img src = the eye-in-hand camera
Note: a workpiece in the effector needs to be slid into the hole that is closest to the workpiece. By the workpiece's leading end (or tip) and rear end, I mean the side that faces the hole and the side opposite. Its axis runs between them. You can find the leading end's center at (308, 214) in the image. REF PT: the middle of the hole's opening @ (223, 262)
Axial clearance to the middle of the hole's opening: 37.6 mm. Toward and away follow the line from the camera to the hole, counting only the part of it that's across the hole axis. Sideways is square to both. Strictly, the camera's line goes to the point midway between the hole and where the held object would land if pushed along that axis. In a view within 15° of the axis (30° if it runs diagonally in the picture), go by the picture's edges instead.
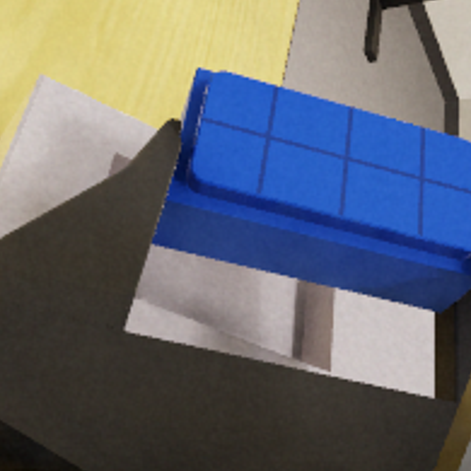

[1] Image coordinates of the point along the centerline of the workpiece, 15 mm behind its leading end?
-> (331, 180)
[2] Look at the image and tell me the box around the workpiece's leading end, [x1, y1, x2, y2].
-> [148, 117, 443, 314]
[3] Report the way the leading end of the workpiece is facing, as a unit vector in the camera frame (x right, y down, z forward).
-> [-0.32, 0.53, 0.78]
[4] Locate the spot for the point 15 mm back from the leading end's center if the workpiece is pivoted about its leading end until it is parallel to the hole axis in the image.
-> (350, 180)
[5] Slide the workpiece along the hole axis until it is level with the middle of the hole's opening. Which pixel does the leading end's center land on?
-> (222, 286)
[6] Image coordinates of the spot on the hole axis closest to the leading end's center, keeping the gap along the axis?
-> (307, 189)
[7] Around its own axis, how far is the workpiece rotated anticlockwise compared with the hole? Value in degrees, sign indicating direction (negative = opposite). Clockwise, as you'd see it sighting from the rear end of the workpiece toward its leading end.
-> 1
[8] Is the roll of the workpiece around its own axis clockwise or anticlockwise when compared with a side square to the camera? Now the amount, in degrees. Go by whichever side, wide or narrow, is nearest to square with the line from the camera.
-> 23° anticlockwise
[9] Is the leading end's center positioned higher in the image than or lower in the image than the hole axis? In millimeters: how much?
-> 4.3 mm lower
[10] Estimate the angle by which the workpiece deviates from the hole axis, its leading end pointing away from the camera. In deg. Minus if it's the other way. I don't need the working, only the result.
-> 15
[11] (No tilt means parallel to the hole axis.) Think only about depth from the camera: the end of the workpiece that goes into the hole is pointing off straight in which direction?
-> Away from the camera
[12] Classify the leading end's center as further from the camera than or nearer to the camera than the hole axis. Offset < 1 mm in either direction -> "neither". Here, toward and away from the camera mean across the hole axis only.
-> Nearer
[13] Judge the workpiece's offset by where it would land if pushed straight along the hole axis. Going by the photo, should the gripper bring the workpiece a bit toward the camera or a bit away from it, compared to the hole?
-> A bit away from the camera, 4.9 mm.
